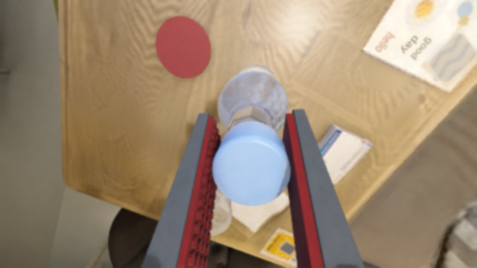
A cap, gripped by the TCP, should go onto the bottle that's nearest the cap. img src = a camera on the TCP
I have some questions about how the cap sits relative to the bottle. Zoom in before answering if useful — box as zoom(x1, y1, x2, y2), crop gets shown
zoom(200, 90, 310, 200)
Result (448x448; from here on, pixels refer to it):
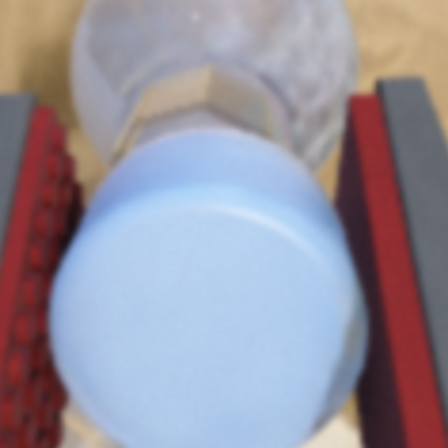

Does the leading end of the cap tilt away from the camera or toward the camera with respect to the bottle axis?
Away

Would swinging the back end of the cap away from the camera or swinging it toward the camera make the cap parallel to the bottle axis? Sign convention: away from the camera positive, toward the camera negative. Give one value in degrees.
6

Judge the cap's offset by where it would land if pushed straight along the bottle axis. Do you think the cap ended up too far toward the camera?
No
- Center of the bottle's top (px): [196, 191]
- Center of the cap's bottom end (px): [210, 252]
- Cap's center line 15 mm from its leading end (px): [206, 307]
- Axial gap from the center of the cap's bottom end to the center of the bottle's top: 13.3 mm
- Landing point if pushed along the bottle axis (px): [214, 206]
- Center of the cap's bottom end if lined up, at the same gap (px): [190, 236]
